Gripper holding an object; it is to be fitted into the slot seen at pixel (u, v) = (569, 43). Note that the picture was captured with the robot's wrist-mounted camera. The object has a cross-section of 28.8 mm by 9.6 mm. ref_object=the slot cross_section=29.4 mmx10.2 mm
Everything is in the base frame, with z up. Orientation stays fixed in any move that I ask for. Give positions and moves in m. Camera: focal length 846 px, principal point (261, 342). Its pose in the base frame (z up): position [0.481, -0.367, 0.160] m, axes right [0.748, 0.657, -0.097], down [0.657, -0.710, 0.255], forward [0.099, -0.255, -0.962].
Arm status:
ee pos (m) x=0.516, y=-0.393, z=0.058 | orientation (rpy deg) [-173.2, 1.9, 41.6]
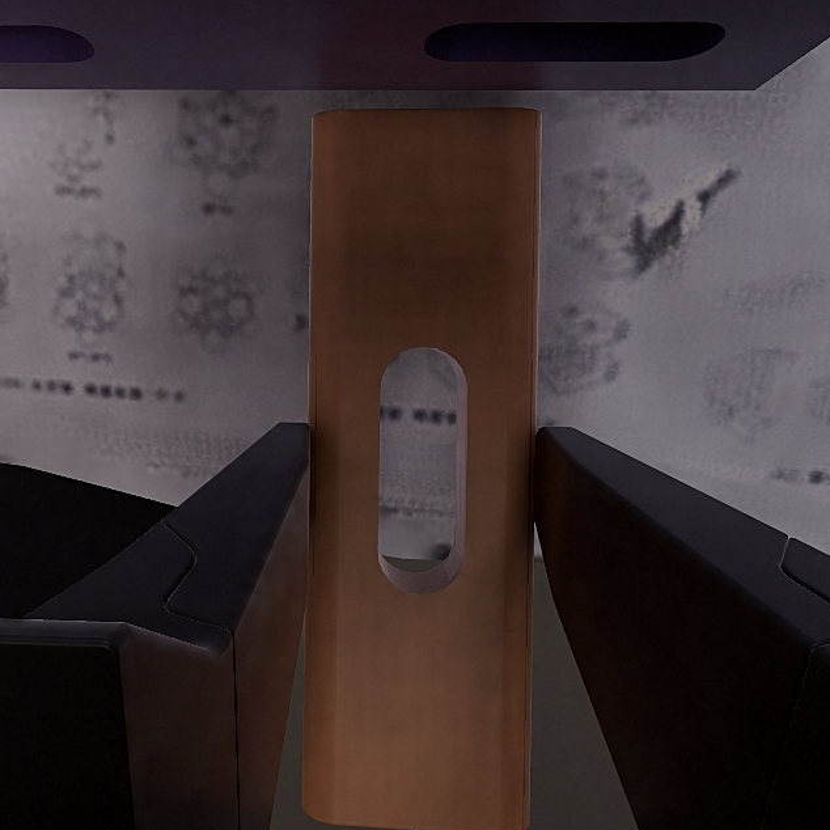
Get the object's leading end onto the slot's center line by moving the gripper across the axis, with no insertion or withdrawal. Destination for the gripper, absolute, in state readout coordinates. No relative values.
x=0.522, y=-0.380, z=0.078
